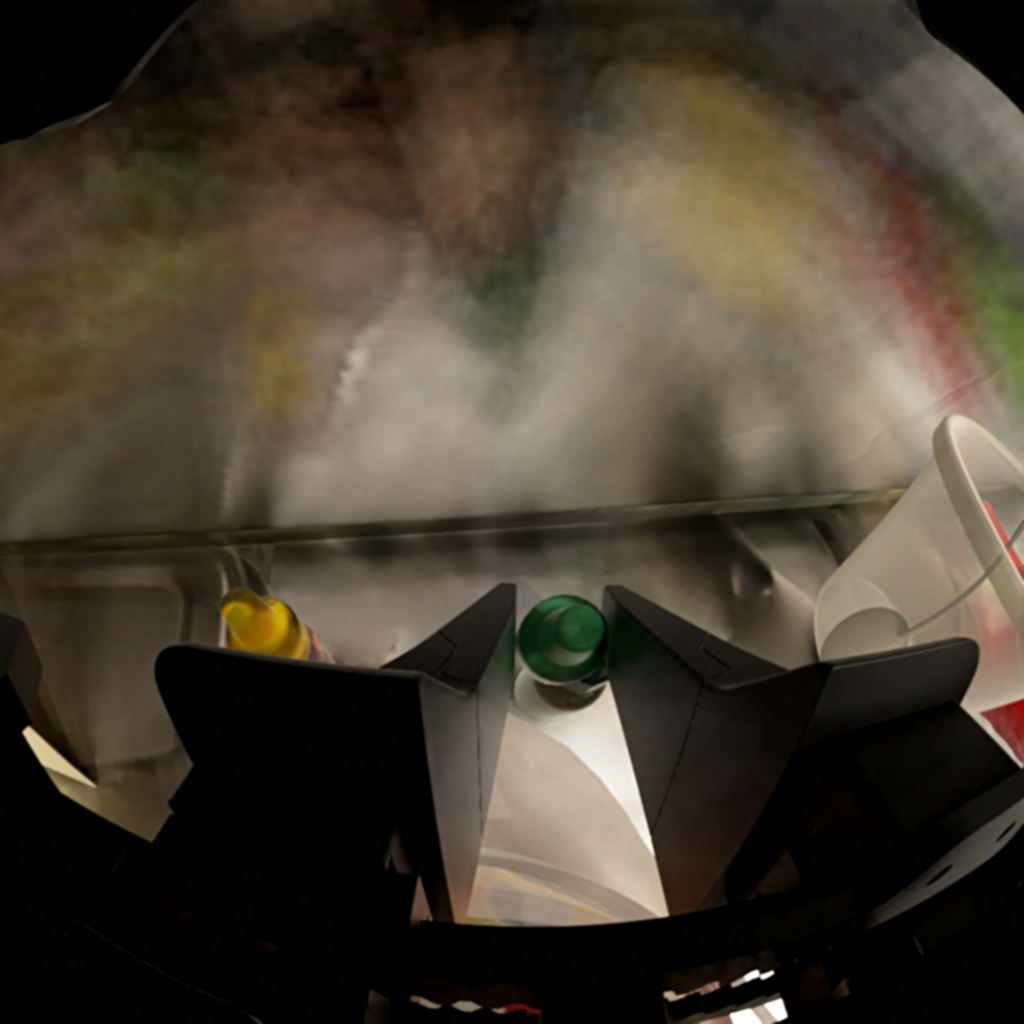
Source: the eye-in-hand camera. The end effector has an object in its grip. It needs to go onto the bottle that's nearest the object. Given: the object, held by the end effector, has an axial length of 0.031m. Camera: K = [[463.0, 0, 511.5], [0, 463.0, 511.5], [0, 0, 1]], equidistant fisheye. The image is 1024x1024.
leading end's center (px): (557, 643)
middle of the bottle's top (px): (591, 656)
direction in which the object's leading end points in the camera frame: [0.01, 0.38, 0.92]
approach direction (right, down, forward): [-0.13, 0.55, 0.83]
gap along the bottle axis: 7.5 mm
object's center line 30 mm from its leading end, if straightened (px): (592, 595)
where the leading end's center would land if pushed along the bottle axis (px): (550, 652)
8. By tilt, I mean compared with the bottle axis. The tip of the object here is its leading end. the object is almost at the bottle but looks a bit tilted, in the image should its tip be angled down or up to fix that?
its tip should be angled down.
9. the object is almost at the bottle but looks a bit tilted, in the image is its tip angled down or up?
its tip is angled up.
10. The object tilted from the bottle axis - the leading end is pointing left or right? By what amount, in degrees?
right, 8°
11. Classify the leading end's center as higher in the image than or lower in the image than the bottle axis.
higher
